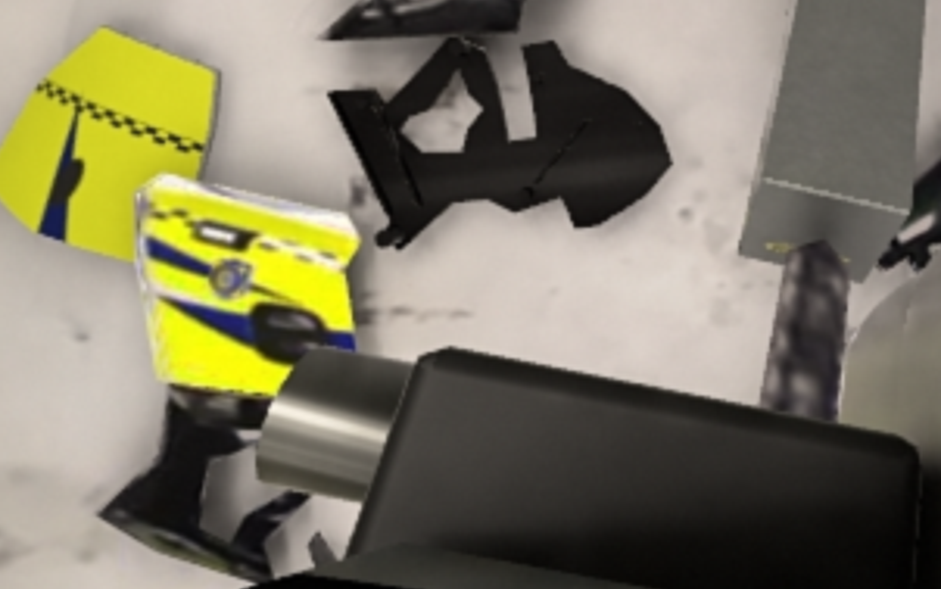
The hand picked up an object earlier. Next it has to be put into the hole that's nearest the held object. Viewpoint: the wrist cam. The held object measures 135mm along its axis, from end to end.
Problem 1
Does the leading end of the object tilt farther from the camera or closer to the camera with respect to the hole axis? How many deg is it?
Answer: Closer, 4.4 deg
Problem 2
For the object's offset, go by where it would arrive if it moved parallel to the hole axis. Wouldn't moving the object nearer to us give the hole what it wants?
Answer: No
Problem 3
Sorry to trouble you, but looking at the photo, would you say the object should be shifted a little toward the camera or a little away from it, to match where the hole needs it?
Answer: away
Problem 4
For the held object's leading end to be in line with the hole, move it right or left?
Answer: Left
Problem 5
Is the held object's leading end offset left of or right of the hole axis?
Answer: Right
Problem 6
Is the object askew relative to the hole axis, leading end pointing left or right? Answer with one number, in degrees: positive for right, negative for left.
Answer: -0.8
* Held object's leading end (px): [819, 238]
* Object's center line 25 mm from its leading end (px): [799, 388]
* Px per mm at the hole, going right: 5.5
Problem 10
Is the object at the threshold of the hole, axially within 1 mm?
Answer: Yes
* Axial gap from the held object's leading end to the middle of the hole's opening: 0.1 mm
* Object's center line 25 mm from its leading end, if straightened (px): [798, 384]
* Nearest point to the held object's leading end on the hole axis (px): [807, 253]
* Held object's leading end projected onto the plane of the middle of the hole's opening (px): [819, 238]
